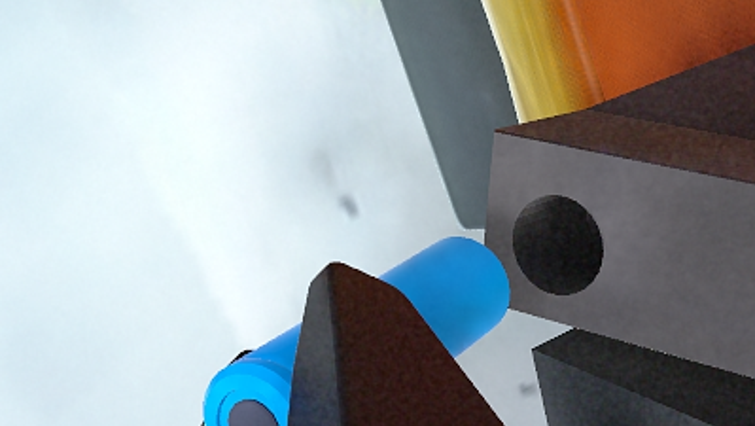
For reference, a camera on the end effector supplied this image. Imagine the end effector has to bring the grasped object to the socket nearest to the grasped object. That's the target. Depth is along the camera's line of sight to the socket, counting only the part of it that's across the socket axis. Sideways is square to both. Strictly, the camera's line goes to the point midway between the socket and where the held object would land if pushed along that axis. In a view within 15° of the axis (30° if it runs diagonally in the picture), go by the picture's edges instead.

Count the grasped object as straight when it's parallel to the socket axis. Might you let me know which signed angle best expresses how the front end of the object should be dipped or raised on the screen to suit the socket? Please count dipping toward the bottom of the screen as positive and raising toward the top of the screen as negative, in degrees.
+6°
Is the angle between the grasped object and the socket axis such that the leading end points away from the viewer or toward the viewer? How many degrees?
away, 2°
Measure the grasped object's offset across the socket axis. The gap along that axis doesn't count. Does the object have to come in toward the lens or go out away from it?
in
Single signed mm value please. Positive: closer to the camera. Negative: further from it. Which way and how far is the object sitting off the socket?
-0.8
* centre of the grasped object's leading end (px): (465, 284)
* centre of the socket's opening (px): (556, 245)
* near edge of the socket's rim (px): (598, 228)
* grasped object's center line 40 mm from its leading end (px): (305, 393)
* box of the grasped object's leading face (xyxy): [421, 234, 512, 332]
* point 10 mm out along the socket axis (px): (525, 258)
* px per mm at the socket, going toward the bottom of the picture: 6.5
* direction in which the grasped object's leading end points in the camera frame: [0.46, -0.20, 0.87]
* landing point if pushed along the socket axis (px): (553, 247)
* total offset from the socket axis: 0.8 mm
